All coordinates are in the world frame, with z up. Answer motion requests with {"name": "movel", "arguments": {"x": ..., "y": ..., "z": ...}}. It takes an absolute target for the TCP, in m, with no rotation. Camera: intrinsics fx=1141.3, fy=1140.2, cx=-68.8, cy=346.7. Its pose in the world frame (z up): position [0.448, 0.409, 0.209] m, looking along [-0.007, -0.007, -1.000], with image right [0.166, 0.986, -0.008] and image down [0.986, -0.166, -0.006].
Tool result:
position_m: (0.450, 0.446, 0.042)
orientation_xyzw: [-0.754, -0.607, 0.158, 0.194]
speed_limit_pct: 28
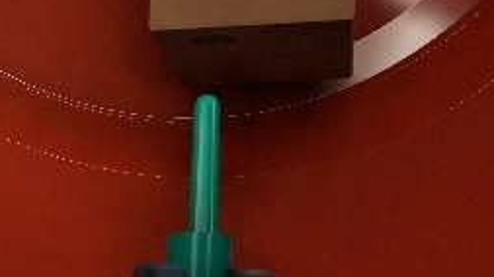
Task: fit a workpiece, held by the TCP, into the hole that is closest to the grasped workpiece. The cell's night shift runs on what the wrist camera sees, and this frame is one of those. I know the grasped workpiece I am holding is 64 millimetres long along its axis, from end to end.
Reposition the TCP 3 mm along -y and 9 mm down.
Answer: {"name": "movel", "arguments": {"x": 0.450, "y": 0.443, "z": 0.033}}

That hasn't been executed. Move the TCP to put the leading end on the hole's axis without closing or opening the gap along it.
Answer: {"name": "movel", "arguments": {"x": 0.450, "y": 0.447, "z": 0.040}}
